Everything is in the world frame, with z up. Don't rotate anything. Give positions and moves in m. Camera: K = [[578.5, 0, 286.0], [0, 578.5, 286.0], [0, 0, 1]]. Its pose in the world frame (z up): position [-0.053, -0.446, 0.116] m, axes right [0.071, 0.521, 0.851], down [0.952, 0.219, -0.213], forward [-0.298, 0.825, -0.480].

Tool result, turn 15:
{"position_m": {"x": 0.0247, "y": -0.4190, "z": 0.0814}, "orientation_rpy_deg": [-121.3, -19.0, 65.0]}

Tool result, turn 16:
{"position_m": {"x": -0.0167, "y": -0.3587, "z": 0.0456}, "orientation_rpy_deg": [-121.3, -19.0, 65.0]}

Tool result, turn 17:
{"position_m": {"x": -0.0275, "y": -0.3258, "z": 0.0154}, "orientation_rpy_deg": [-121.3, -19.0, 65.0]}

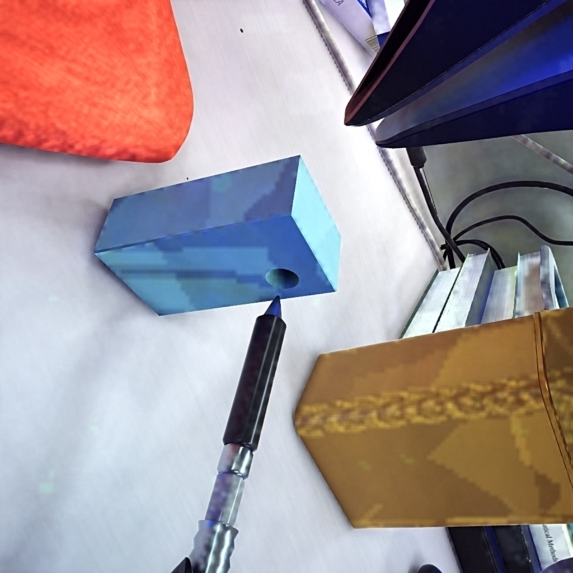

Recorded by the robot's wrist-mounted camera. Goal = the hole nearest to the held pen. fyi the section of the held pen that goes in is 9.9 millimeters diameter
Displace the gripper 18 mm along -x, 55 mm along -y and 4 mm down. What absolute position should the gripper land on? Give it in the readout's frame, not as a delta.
{"x": -0.0455, "y": -0.3808, "z": 0.0114}
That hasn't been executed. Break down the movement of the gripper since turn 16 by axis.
{"x": -0.0108, "y": 0.0329, "z": -0.0302}
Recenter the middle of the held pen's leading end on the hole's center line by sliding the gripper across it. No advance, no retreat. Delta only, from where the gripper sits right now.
{"x": -0.0024, "y": -0.0065, "z": 0.0057}
